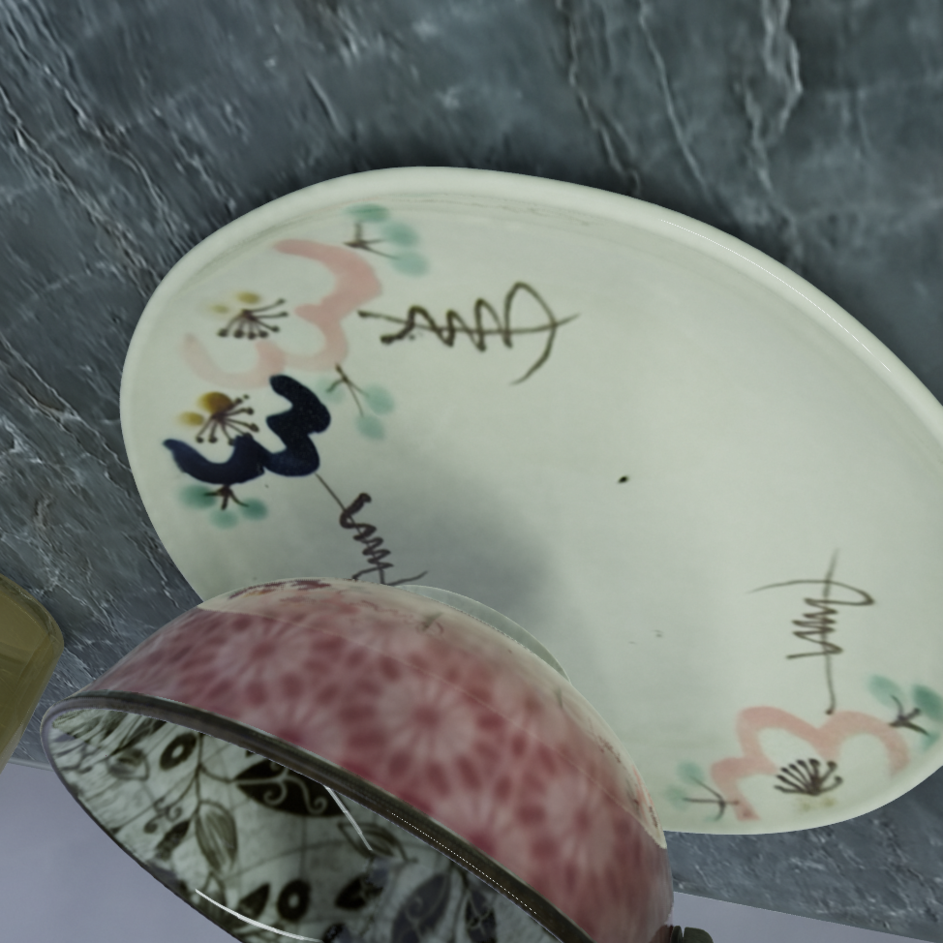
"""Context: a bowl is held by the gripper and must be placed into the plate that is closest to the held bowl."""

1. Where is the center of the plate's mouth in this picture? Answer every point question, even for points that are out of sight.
[512, 585]

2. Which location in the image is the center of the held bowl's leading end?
[468, 661]

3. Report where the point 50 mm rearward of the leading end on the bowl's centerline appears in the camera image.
[345, 887]

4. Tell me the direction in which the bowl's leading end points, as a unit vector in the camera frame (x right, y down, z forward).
[0.43, -0.69, 0.58]

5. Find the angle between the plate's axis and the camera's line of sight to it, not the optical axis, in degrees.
53.2°

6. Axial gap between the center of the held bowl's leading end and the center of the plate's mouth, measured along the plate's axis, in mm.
28 mm

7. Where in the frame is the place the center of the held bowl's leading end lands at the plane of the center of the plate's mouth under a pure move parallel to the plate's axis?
[510, 559]

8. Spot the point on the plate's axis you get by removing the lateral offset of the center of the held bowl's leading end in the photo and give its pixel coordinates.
[471, 685]

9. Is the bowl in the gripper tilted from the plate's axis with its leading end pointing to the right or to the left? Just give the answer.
Right

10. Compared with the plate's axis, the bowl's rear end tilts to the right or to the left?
Left

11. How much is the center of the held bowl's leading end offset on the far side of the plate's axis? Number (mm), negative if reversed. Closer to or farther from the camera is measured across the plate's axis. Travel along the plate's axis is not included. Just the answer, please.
-8

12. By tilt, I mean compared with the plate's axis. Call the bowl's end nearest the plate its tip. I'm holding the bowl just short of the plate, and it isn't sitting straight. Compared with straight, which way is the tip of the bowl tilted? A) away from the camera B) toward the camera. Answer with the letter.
B

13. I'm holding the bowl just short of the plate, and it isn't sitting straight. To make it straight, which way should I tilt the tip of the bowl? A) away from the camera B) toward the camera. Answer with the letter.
A
